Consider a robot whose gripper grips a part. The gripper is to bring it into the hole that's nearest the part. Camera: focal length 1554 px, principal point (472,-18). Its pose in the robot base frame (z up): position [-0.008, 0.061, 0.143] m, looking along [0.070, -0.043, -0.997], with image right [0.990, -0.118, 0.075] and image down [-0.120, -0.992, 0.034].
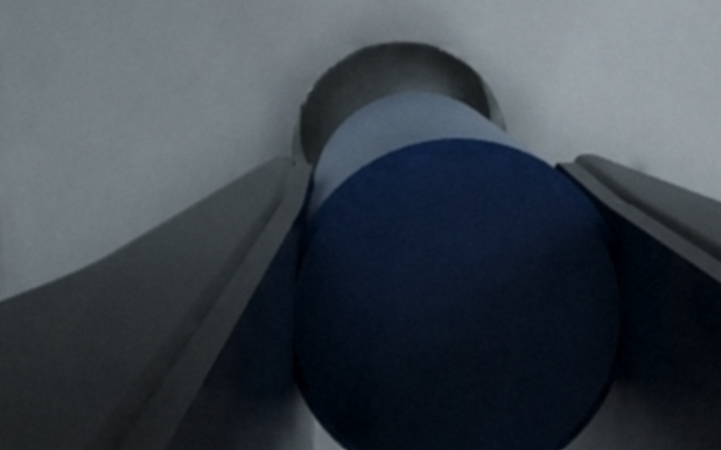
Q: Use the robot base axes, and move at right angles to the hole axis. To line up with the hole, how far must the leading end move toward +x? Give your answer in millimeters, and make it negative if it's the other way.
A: -0.7
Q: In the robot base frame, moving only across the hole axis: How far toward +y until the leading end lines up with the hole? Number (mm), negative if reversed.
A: +3.3
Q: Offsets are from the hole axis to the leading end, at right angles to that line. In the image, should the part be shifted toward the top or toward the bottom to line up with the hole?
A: Toward the top
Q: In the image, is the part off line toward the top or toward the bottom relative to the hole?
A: Toward the bottom
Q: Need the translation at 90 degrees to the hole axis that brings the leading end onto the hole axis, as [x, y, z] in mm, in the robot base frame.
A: [-0.7, 3.3, 0.0]
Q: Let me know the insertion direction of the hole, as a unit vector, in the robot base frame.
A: [0.00, 0.00, -1.00]
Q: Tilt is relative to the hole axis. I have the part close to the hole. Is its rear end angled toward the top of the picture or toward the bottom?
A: Top
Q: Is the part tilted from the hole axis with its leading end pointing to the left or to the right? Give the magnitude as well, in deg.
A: 0°
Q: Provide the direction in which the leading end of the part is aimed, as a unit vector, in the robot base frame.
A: [-0.01, -0.06, -1.00]
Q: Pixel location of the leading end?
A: (416,194)
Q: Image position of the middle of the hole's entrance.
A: (400,148)
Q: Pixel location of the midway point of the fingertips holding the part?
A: (421,213)
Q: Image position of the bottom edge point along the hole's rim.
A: (400,255)
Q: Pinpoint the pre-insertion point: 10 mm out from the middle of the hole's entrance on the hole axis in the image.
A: (404,168)
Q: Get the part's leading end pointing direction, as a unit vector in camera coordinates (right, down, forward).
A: [-0.07, 0.03, 1.00]
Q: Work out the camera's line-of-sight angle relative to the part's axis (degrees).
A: 7
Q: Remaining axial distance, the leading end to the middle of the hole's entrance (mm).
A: Unclear when looking along the axis: roughly 1 to 14 mm. A side view would help.
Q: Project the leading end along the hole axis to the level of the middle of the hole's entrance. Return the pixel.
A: (414,188)
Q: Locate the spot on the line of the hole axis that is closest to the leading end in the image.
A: (401,154)
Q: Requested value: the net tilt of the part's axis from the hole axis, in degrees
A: 3
